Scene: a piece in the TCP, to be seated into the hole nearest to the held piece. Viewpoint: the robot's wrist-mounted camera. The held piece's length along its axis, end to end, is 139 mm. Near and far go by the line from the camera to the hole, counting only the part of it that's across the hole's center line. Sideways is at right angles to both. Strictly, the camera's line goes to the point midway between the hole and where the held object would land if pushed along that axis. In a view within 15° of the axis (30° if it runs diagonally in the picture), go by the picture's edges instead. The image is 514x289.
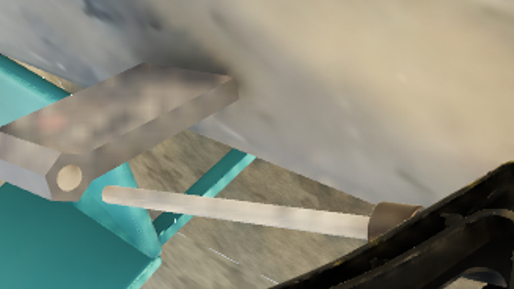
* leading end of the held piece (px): (107,193)
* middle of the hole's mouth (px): (69,177)
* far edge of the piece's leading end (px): (113,196)
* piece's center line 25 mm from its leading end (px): (182,205)
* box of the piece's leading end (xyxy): [100, 184, 114, 202]
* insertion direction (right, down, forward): [-0.71, -0.15, 0.69]
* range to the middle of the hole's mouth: 19.4 cm
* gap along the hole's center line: 2.7 mm
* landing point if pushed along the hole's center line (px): (101,191)

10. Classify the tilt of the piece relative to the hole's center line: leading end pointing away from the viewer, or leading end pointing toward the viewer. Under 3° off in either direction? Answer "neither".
toward

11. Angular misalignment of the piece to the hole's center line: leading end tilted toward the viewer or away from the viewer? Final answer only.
toward

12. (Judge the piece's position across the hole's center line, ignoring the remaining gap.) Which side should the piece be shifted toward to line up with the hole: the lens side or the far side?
the lens side

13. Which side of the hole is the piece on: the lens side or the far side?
the far side

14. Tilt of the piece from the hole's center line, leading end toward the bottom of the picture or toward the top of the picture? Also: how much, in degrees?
8.3° down

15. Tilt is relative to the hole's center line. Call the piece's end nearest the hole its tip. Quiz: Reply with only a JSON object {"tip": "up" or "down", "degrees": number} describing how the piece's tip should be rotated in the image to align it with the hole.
{"tip": "up", "degrees": 8.3}
